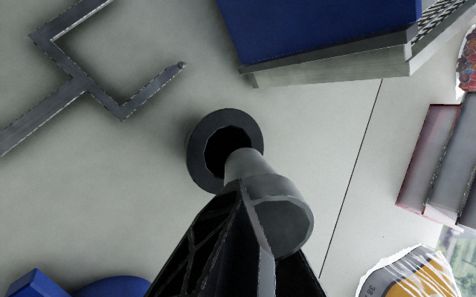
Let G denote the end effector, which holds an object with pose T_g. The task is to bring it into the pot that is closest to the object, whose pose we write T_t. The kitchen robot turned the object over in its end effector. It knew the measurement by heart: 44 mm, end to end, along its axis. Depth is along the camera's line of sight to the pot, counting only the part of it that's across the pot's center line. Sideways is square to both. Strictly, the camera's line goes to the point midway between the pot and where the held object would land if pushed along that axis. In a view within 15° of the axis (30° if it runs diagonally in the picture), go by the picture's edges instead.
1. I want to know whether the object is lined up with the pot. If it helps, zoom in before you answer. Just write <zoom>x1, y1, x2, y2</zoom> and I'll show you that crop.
<zoom>140, 77, 360, 297</zoom>
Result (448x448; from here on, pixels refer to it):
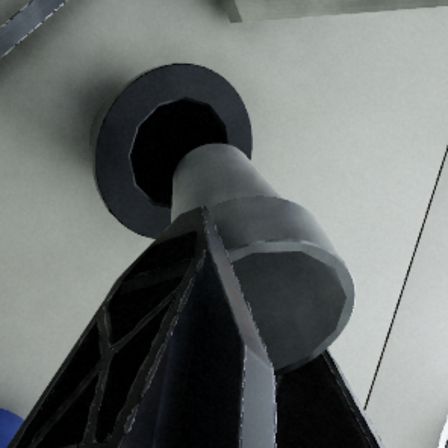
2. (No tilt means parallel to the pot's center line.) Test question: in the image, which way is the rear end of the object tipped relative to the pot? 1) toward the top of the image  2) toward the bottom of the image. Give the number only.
2
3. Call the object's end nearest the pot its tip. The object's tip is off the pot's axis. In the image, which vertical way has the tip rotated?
Up
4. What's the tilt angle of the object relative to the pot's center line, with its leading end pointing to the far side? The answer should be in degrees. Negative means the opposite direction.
13
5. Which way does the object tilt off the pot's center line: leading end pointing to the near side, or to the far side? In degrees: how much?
Far side, 13°
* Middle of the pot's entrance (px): [182, 154]
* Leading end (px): [212, 178]
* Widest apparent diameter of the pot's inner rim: 109 px
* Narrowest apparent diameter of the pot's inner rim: 93 px
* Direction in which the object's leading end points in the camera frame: [-0.16, -0.47, 0.87]
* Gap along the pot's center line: 16.3 mm
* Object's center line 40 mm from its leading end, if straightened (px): [337, 232]
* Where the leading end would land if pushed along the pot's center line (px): [180, 164]
